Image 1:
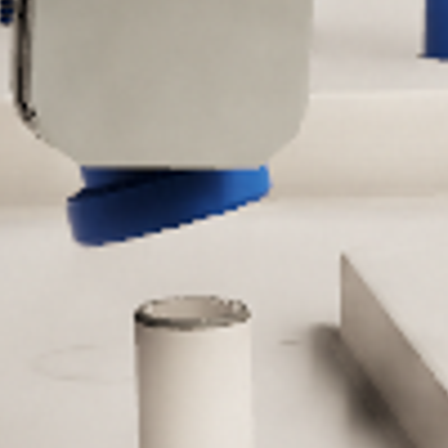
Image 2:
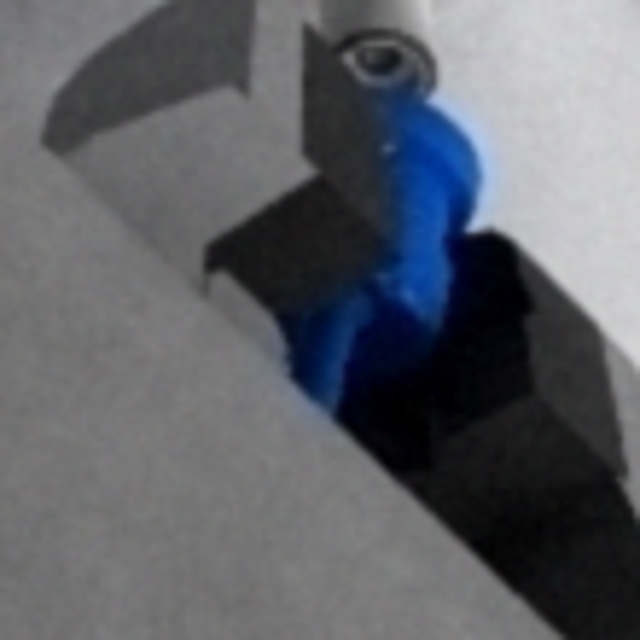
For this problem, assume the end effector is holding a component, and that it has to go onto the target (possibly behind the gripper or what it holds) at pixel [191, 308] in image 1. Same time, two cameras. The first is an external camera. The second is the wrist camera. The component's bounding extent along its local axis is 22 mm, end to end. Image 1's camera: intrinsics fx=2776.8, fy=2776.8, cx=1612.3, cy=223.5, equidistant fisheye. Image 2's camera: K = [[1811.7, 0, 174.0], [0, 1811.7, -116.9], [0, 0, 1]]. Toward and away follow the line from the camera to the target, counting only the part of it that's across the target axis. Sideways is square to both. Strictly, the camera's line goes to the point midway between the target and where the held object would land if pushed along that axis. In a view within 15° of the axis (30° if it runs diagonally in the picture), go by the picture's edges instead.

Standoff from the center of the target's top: 6.3 mm
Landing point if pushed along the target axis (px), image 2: [375, 94]
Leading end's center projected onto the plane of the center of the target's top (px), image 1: [176, 312]
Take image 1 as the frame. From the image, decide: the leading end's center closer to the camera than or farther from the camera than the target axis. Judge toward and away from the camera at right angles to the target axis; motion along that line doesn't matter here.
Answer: Closer
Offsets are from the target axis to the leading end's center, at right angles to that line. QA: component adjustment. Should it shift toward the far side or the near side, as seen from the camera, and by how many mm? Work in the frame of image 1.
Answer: Far side, 1.1 mm
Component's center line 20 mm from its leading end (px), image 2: [310, 388]
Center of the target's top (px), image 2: [379, 78]
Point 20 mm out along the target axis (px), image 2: [395, 289]
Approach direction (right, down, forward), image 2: [0.04, -0.58, 0.81]
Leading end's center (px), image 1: [174, 220]
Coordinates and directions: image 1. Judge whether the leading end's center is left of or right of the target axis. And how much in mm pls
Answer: Left, 1.1 mm
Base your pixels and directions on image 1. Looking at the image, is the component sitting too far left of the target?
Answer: Yes
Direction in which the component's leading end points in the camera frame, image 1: [0.19, 0.96, 0.20]
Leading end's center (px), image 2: [379, 155]
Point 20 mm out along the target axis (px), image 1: [189, 17]
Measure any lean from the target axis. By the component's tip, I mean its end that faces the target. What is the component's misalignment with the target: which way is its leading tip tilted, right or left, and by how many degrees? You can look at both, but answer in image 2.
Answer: Right, 15 degrees
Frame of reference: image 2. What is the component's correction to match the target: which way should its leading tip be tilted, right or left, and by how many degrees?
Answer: Left, 15 degrees
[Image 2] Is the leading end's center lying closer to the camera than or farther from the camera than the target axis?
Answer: Farther
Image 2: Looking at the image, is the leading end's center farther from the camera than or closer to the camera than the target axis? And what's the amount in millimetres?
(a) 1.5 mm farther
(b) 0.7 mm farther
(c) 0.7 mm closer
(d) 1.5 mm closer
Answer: a
